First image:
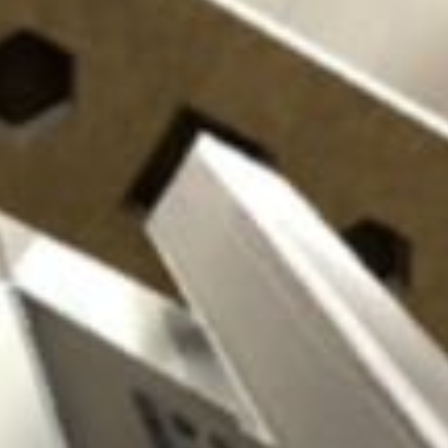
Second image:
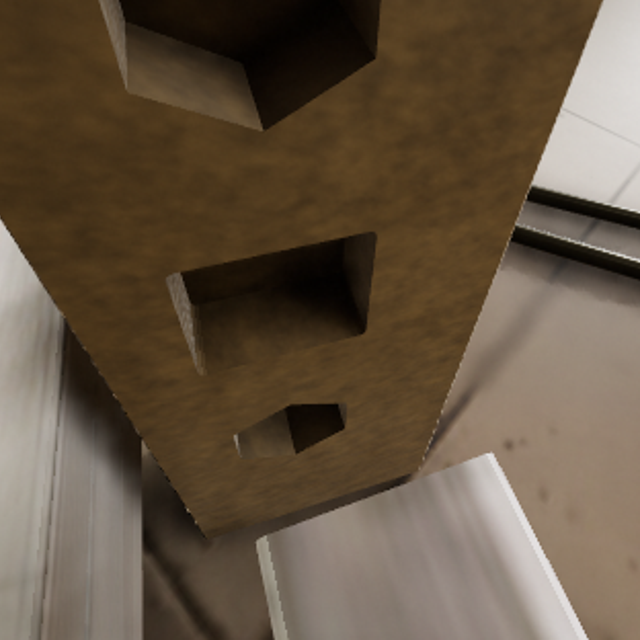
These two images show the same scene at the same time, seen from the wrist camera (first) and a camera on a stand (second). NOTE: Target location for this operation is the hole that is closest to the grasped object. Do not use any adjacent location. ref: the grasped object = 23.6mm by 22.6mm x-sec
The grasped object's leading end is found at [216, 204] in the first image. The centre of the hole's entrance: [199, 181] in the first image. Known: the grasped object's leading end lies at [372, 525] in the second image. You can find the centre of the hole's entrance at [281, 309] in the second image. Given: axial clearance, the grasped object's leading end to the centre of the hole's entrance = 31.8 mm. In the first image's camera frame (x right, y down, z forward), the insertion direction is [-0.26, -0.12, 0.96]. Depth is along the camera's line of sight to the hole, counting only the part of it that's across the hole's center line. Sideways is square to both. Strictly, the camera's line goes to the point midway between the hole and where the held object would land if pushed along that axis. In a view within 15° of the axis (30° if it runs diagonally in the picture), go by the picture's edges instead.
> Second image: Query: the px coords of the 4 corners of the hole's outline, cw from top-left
[163, 275], [377, 230], [365, 333], [199, 376]
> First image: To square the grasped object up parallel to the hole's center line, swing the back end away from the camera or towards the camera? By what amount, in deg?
1.1° away
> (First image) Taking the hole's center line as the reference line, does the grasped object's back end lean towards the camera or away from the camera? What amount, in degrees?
1.1° towards
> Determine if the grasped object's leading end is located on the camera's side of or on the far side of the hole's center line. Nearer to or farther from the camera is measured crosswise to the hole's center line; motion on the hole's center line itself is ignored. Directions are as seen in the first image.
camera's side
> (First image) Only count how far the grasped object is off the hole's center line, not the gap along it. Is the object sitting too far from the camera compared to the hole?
No
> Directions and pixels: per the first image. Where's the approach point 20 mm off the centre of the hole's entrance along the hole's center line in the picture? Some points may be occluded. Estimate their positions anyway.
[216, 209]
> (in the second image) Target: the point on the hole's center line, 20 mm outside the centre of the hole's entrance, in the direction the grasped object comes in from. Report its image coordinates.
[314, 440]
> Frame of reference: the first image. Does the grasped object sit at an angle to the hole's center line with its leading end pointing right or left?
left
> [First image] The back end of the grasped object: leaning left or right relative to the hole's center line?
right
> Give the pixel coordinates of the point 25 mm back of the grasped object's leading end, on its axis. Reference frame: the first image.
[242, 239]
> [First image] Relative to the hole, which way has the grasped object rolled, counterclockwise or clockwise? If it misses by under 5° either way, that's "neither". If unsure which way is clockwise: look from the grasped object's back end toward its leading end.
neither
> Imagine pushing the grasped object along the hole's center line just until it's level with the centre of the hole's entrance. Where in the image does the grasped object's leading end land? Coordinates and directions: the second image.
[301, 286]
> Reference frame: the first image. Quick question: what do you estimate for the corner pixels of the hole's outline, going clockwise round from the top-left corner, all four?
[182, 101], [280, 156], [217, 260], [117, 208]
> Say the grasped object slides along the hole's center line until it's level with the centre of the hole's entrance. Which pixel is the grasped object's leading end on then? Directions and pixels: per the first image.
[189, 160]
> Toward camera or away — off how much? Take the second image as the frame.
4.4 mm toward the camera.
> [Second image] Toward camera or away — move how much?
4.4 mm away from the camera.
